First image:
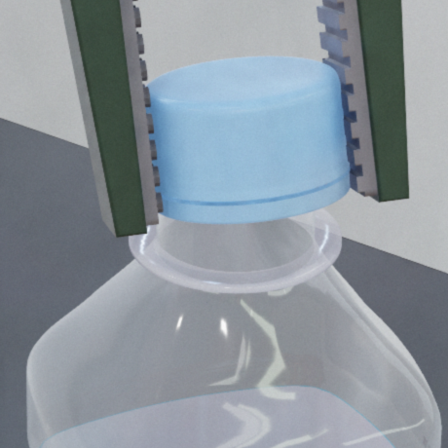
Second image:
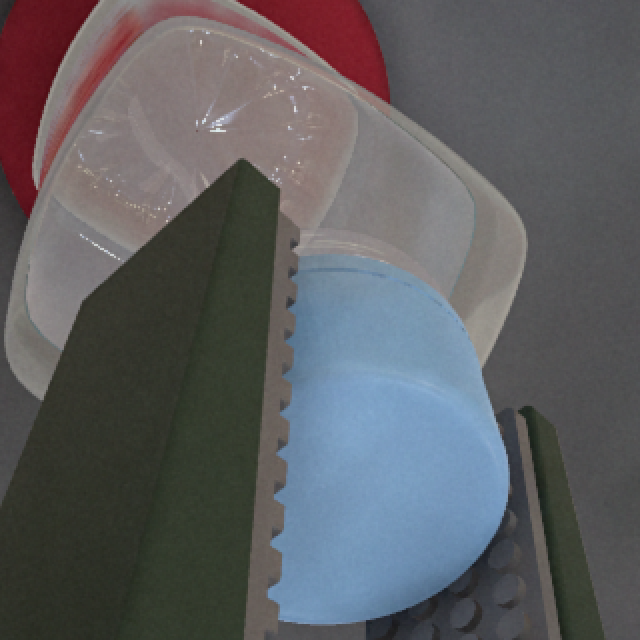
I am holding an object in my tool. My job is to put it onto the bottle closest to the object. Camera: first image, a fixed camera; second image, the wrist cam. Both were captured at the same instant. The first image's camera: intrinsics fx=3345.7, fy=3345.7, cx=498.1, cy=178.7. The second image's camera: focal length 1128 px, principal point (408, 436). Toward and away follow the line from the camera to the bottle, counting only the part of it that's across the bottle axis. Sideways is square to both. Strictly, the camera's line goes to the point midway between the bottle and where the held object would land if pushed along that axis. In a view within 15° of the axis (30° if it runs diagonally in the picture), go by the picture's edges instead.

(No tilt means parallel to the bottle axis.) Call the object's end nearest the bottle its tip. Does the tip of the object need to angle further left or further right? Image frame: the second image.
Further left

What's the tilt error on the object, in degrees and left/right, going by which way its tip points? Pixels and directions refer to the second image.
10° right

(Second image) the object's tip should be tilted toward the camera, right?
no

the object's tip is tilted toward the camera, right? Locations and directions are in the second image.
yes

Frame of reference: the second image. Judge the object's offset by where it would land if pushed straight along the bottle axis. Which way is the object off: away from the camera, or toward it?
toward
